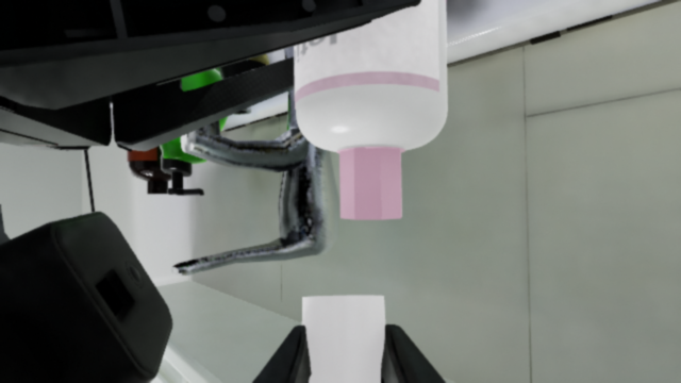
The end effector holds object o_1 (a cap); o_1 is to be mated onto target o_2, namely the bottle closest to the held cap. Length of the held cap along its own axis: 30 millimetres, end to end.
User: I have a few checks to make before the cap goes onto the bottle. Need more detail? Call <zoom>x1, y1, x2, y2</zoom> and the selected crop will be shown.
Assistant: <zoom>230, 143, 470, 383</zoom>
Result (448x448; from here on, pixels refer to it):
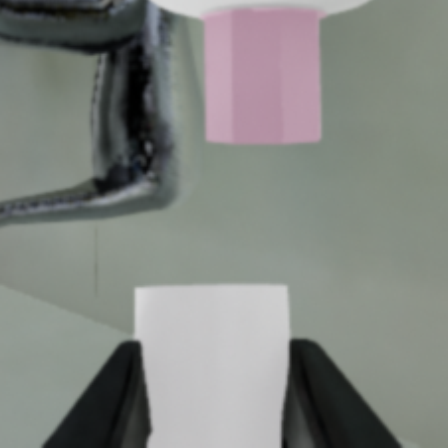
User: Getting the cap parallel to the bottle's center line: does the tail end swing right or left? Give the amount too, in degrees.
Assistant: 0.9 degrees left
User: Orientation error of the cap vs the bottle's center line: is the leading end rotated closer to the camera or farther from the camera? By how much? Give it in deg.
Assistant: 18.2 degrees farther
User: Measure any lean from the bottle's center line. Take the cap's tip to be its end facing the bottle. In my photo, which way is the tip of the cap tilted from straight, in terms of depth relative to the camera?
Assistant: Away from the camera
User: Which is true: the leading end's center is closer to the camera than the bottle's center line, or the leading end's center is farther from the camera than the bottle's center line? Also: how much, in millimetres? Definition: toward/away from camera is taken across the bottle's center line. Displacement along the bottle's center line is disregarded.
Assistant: Unclear from this view: somewhere between 7.0 mm closer and 10.0 mm farther. A closer look or another angle would help.
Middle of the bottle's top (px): (264, 140)
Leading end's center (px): (211, 287)
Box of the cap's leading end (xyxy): [135, 284, 287, 289]
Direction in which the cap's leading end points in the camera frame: [-0.02, -0.95, 0.32]
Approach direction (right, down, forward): [-0.02, -1.00, 0.01]
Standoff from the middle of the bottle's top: 22.9 mm
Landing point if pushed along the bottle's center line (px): (209, 140)
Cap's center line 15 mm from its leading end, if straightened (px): (212, 383)
